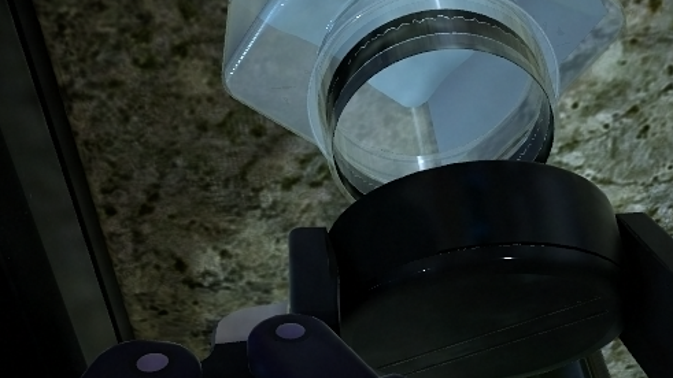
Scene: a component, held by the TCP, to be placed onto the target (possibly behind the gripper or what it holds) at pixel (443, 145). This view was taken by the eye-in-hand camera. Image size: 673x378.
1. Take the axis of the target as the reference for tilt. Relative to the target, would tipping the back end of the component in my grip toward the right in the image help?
Yes
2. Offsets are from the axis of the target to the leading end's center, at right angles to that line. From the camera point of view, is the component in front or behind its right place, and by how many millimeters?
Behind, 6 mm
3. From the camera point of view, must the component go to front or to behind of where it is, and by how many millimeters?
To front, 6 mm
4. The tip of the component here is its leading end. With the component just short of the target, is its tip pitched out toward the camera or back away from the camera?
Out toward the camera
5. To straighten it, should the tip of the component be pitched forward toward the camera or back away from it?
The tip should be pitched back away from the camera.
